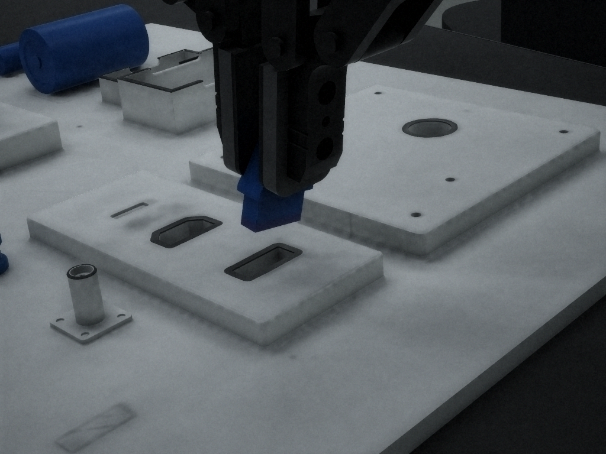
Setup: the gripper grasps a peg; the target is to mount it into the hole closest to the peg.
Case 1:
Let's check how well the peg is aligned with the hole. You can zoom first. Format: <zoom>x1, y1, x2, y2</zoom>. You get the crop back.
<zoom>200, 170, 340, 310</zoom>
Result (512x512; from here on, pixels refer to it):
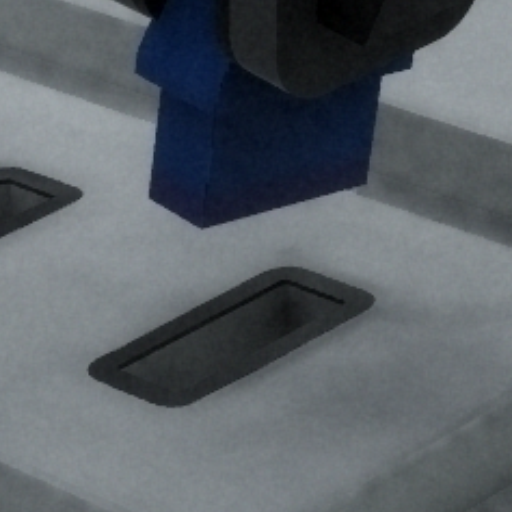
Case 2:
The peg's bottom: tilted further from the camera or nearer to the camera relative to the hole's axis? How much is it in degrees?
0°
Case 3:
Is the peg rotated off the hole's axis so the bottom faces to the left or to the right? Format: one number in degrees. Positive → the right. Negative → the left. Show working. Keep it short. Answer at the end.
Bottom at [258, 190]
10 mm back along its center line: [274, 74]
If it were straight, that would be at [247, 74]
The difference has a component of 27.1 px to the right
At about 12.86 px/mm, that's 27.1 / 12.86 = 2.1 mm
Its top leans asin(2.1 / 10) = 12° that way, so its bottom points to the left
Final answer: -12
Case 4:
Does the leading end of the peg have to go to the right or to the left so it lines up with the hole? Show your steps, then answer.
Bottom at [258, 190], hole at [232, 334]
Gap along the axis ≈ 12.7 mm
Pushed straight in, it lands at [272, 334]
Its miss has a component of 39.4 px to the right
Scale that way ≈ 12.42 px/mm
Offset = 39.4 / 12.42 = 3.2 mm
Final answer: Left
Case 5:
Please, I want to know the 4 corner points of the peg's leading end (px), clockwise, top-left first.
[146, 198], [312, 153], [367, 183], [201, 230]
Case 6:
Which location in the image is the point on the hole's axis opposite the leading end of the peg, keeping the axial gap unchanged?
[218, 190]
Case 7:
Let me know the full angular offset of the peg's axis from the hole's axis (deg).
12°
